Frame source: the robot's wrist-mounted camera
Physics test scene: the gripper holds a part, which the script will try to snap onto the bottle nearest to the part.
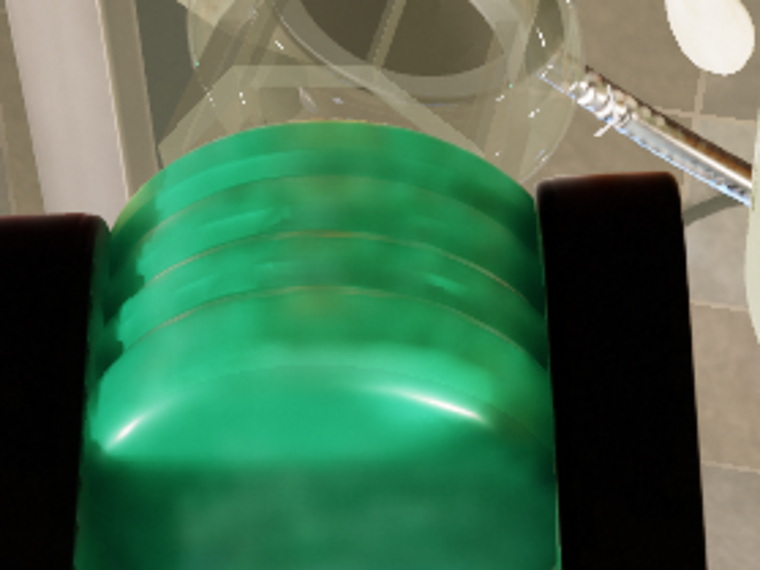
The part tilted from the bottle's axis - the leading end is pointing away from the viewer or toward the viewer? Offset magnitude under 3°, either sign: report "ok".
Toward
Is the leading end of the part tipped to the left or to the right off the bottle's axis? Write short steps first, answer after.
Leading end at (338, 279)
10 mm back along its center line: (332, 421)
If it were straight, that would be at (296, 403)
The difference has a component of 40.3 px to the right
At about 19.21 px/mm, that's 40.3 / 19.21 = 2.1 mm
Its back end leans asin(2.1 / 10) = 12° that way, so its leading end points to the left
Answer: Left
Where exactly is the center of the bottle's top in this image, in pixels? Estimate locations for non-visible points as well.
(328, 203)
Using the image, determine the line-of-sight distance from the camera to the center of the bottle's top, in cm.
11.5 cm
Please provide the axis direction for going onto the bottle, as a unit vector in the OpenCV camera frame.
[0.17, -0.66, 0.73]
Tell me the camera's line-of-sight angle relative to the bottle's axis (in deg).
41
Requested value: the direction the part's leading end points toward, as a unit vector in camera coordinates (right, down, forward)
[-0.02, -0.76, 0.65]
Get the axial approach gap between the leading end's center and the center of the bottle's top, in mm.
6.4
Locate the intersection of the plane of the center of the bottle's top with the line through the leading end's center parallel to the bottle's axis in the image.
(362, 208)
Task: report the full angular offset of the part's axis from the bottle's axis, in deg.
13
